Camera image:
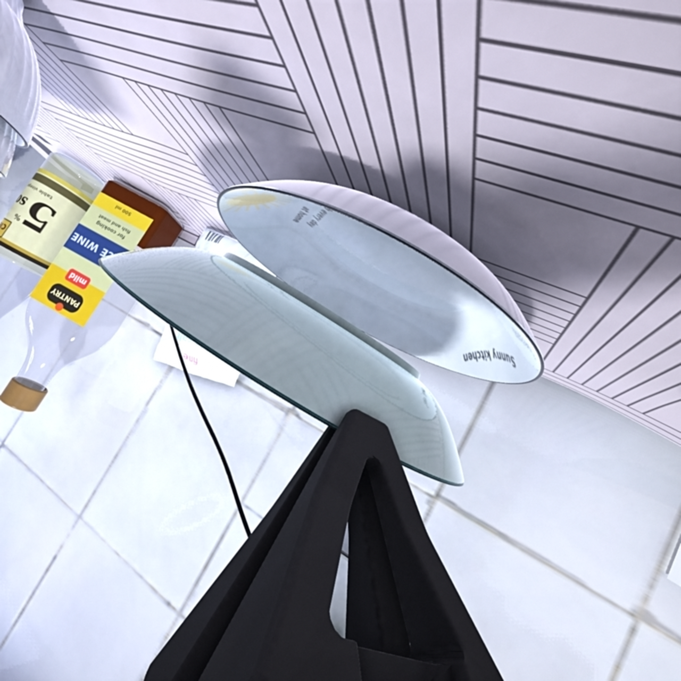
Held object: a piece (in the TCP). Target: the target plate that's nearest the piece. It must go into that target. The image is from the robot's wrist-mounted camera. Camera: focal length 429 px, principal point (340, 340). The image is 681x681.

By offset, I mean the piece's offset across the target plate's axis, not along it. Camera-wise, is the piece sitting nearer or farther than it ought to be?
nearer
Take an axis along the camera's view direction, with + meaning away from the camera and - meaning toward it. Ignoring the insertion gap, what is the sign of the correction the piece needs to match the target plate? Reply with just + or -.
+
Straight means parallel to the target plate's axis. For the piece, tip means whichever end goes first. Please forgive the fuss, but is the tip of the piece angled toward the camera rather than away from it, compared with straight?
Yes
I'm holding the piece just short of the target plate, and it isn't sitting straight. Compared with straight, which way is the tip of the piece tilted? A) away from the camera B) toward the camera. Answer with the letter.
B
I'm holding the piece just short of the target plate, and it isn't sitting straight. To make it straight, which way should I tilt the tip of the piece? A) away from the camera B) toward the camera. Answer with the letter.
A
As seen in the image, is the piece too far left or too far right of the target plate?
Too far left
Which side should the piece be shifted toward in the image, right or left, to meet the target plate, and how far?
Right, 17.8 mm
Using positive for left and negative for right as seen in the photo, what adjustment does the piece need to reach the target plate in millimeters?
-17.8 mm
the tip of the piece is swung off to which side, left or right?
right
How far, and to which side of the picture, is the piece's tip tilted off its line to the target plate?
3° to the right
